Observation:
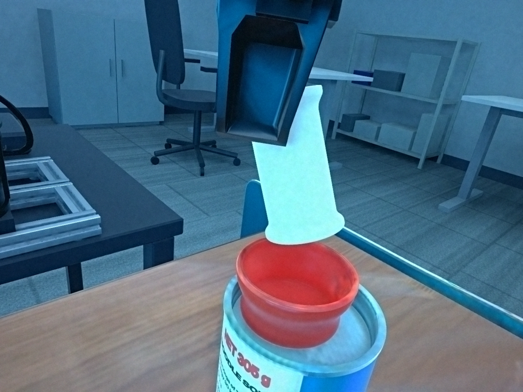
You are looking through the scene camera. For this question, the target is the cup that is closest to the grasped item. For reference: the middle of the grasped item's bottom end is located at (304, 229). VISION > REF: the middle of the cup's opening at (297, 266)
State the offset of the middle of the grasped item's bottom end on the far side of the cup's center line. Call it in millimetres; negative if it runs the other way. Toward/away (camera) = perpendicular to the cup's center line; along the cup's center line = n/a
0.1
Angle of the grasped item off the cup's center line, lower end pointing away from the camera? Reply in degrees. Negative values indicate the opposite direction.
-7
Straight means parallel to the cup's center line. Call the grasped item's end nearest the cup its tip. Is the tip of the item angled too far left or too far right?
Too far right
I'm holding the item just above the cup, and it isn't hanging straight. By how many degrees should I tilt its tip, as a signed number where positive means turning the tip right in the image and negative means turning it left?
-21°
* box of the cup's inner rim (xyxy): [242, 237, 353, 304]
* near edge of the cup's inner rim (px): (290, 301)
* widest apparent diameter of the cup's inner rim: 112 px
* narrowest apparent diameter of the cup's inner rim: 63 px
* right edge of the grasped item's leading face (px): (345, 224)
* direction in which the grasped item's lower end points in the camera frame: [0.21, 0.96, 0.21]
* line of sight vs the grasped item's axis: 71°
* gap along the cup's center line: 16.3 mm
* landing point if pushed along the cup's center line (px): (297, 266)
